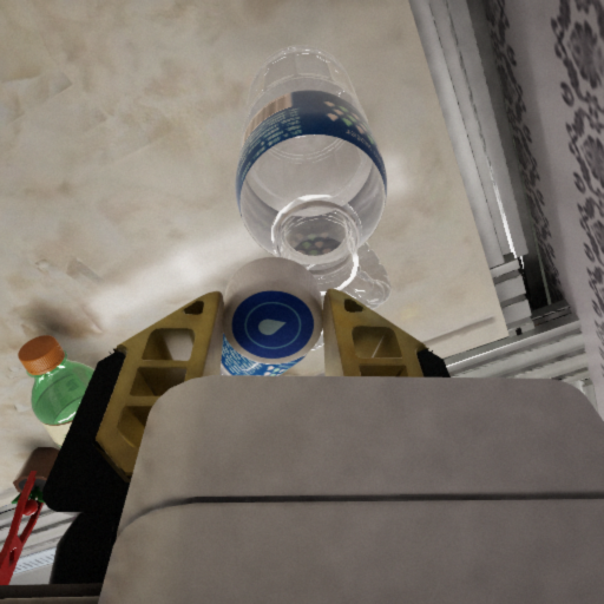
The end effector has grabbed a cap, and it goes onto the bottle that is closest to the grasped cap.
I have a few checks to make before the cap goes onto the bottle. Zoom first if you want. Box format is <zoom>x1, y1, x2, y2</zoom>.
<zoom>100, 140, 380, 420</zoom>
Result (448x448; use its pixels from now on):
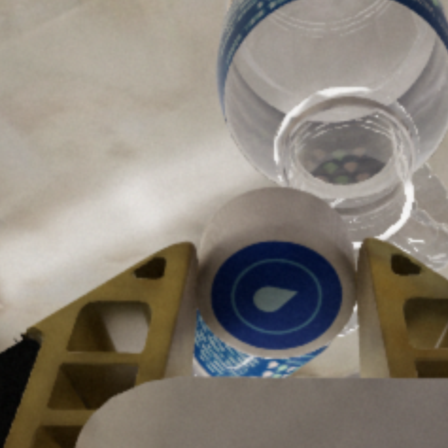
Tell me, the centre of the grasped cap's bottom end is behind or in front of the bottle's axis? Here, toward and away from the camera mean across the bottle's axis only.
Behind
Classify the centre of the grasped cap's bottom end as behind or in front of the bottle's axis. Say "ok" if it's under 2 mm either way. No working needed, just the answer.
Behind
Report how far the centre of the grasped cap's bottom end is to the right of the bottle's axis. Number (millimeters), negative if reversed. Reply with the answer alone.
-15.9
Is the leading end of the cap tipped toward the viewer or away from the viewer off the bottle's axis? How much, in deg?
9° away
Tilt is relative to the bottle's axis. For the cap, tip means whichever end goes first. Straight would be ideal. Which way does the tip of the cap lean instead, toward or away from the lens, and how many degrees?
Away from the lens, 9°
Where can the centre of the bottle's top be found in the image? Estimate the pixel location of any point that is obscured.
(351, 201)
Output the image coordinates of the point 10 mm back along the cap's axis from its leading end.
(276, 282)
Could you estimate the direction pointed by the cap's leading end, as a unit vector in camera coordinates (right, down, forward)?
[-0.05, -0.52, 0.86]
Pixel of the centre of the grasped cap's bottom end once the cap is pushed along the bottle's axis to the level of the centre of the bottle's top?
(277, 220)
